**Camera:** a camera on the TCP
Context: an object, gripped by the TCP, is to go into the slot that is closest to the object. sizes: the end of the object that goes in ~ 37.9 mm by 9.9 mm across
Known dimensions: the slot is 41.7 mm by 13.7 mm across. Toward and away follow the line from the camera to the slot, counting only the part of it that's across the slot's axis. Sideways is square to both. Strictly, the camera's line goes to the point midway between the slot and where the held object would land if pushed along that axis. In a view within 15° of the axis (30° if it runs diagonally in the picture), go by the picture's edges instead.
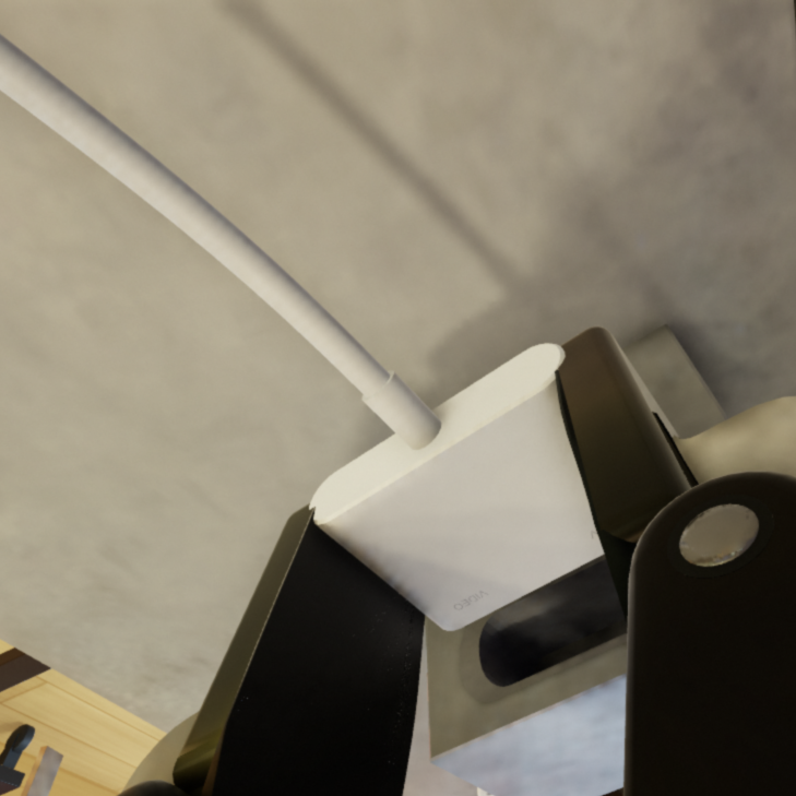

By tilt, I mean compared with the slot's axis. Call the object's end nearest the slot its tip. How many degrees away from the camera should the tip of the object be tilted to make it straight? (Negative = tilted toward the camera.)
4°
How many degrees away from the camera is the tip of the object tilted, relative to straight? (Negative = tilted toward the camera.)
-4°
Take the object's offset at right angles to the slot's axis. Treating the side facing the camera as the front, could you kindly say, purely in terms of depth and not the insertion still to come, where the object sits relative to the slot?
In front of it
